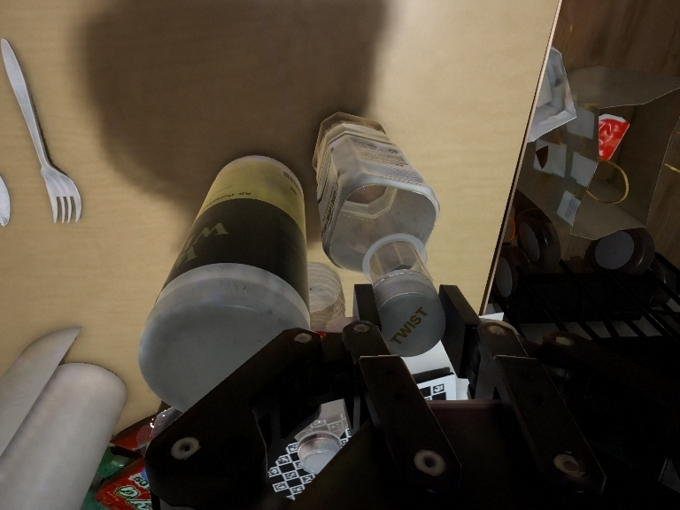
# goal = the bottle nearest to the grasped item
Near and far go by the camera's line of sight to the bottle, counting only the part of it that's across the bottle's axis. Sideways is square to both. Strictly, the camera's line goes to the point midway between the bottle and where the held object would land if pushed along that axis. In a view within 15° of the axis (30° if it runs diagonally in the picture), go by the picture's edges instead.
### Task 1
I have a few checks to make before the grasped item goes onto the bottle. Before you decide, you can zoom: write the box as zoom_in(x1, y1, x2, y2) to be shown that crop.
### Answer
zoom_in(350, 220, 500, 370)
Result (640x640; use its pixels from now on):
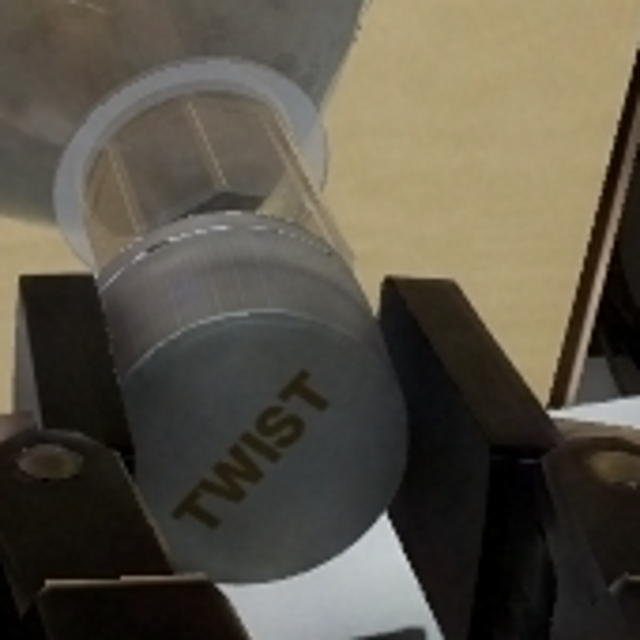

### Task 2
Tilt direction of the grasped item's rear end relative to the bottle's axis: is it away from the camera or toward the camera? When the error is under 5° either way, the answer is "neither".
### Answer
Toward

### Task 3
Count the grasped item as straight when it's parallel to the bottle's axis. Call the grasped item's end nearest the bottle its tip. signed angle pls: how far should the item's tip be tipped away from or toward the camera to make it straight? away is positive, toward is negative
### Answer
-13°

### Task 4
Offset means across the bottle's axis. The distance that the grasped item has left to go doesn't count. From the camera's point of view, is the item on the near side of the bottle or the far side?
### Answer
The far side.

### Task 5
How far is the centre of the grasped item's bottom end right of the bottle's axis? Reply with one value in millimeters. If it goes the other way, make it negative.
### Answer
-3.9

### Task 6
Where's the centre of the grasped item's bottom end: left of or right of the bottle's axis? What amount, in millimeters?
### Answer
3.9 mm left
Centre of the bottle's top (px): [232, 282]
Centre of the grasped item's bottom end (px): [217, 349]
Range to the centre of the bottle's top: 18.4 cm
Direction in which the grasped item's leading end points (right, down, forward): [-0.02, -0.33, 0.94]
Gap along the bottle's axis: 5.9 mm
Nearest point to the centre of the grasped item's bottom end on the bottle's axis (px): [245, 316]
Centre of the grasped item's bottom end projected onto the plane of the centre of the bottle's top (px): [205, 315]
